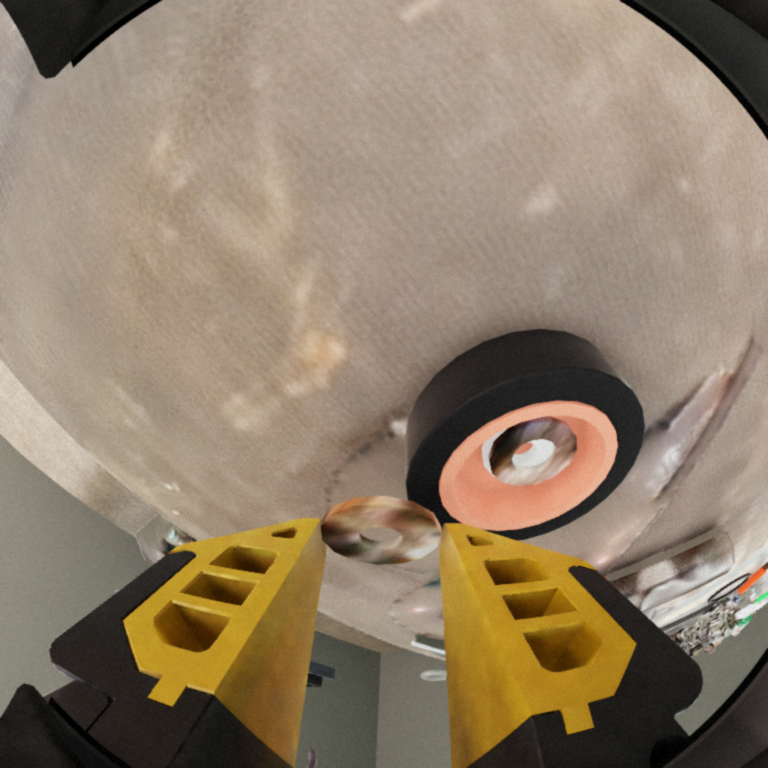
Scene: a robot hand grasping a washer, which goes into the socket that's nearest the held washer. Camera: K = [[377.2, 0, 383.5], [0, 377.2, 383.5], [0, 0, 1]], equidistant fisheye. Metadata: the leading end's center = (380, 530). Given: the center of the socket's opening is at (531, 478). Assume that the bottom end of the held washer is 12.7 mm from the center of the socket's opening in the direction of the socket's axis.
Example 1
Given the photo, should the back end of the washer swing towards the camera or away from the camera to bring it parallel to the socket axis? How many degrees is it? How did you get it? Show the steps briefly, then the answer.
If it were straight, the washer would be seen about 57° from end-on
It's seen about 58° from end-on
Its back end leans 58 - 57 = 1° away from the camera, so its leading end points towards the camera
=> towards, 1°
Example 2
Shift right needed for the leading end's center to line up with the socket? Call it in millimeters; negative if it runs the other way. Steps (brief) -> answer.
Leading end at (380, 530), socket at (531, 478)
Gap along the axis ≈ 12.7 mm
Pushed straight in, it lands at (382, 492)
Its miss has a component of 151.1 px left
Scale that way ≈ 3.68 px/mm
Offset = 151.1 / 3.68 = 41.1 mm
=> 41.1
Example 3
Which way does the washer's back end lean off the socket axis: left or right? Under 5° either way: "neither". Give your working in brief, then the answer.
Leading end at (380, 530)
10 mm back along its center line: (379, 565)
If it were straight, that would be at (379, 565)
The difference has a component of 0.0 px left
At about 4.14 px/mm, that's 0.0 / 4.14 = 0.0 mm
Its back end leans asin(0.0 / 10) = 0° that way
=> neither
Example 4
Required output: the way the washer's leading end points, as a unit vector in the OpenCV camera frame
[0.03, -0.58, 0.81]
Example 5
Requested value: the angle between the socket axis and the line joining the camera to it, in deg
52°
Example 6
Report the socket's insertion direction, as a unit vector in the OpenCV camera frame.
[0.03, -0.57, 0.82]
